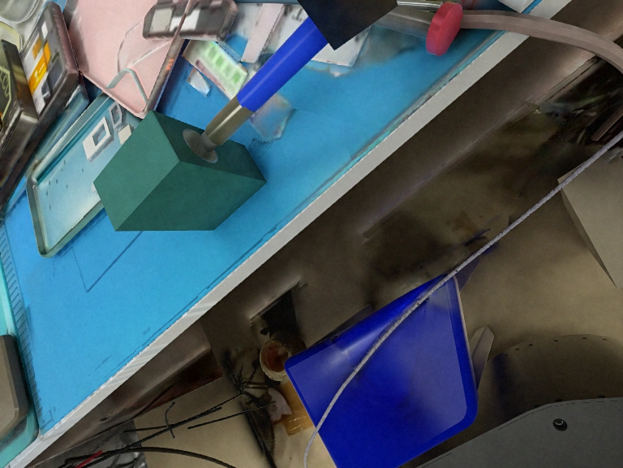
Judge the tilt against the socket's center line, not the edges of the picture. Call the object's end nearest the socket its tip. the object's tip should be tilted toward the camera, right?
yes
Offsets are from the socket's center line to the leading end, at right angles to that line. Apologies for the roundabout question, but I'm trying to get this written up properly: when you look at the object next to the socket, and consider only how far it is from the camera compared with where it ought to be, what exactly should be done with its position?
Move it closer to the camera
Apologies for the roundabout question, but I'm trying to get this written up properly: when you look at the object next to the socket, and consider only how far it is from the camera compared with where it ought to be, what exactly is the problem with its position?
It's too far from the camera
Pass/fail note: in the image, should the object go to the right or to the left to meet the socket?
To the left
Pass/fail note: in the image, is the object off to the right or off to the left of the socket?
Off to the right
